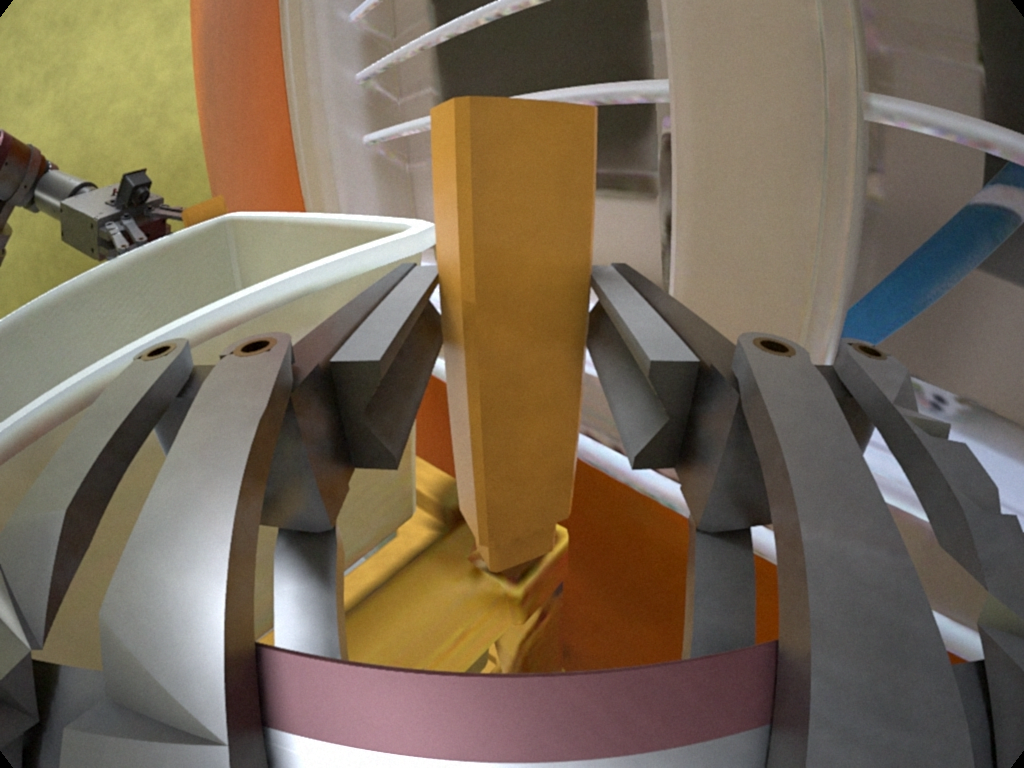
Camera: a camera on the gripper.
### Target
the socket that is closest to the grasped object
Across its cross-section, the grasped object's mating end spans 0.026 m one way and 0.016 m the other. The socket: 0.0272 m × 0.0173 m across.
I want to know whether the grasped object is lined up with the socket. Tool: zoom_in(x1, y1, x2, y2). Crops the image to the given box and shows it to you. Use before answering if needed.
zoom_in(420, 330, 750, 660)
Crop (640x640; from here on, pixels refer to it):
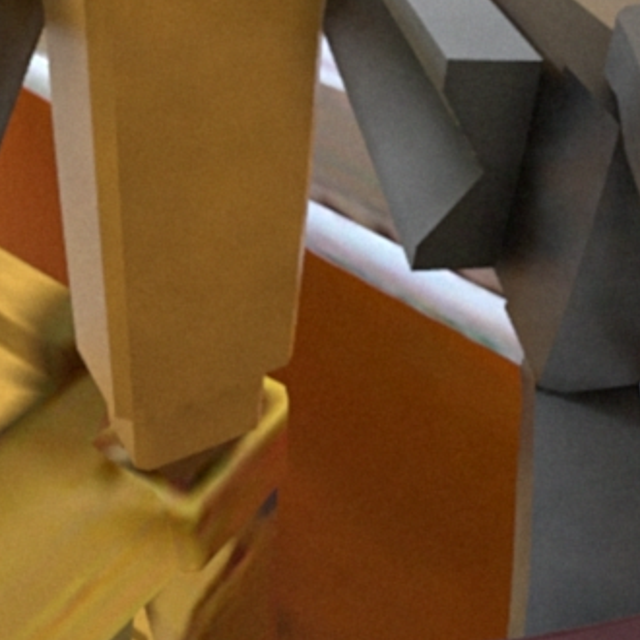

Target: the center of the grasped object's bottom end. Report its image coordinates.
[184, 420]

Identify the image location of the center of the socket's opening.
[189, 419]

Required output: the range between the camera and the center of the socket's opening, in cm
17.2 cm

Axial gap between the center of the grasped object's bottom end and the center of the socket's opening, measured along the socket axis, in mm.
6.3 mm

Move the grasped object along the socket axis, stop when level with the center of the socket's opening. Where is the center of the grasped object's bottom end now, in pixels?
[187, 439]

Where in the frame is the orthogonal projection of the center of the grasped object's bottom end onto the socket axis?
[187, 400]

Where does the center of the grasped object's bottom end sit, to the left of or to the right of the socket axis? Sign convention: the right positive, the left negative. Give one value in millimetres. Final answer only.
-1.0

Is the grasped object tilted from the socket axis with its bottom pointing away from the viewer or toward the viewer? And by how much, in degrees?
toward, 1°

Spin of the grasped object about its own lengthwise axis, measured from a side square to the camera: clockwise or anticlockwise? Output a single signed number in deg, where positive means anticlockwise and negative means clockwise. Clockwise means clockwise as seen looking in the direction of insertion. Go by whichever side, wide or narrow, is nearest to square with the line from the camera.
26

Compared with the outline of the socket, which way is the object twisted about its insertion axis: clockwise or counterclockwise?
It's twisted clockwise.

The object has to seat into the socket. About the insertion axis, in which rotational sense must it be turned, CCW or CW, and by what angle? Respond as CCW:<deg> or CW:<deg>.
CCW:25

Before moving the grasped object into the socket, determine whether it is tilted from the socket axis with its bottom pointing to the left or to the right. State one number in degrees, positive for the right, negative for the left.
-5

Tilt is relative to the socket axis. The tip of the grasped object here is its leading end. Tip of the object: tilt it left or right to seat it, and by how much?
Right by 5°

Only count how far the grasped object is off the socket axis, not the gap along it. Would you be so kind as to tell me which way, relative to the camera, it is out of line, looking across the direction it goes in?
Toward the camera

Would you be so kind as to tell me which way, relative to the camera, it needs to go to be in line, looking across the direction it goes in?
Away from the camera
